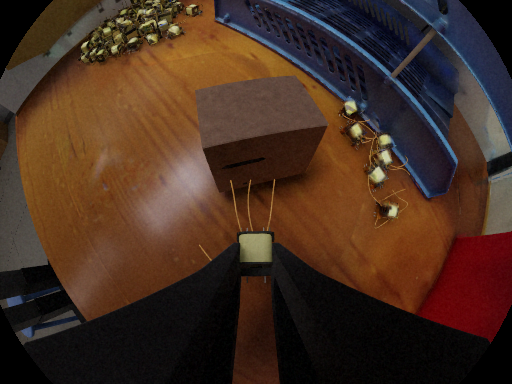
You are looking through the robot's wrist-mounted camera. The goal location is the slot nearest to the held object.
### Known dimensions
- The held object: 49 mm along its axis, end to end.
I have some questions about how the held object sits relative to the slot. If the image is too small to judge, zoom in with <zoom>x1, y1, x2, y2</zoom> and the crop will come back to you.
<zoom>140, 110, 350, 320</zoom>
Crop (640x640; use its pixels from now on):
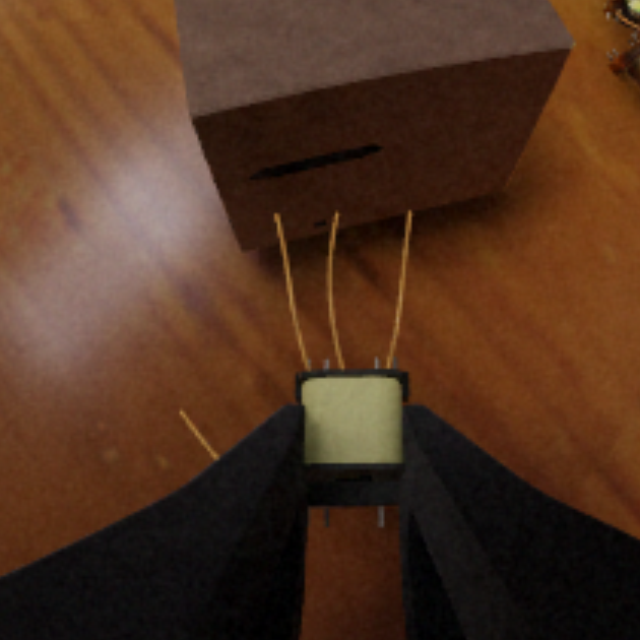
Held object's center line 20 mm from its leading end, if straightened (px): (377, 326)
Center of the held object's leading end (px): (343, 212)
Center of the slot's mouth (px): (316, 162)
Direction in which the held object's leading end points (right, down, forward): [-0.01, -0.85, 0.52]

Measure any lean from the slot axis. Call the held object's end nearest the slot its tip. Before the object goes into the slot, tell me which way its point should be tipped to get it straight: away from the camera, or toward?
Toward
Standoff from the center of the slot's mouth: 10.7 mm

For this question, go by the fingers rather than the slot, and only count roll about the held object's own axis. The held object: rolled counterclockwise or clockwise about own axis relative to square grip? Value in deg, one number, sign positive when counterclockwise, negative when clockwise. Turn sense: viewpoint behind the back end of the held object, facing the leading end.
1.7
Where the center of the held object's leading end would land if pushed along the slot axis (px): (327, 159)
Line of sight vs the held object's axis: 54.9°
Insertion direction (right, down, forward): [-0.26, -0.89, 0.38]

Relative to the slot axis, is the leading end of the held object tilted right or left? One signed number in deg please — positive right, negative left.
13.3

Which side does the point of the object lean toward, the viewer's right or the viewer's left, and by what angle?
The viewer's right, 13.3°
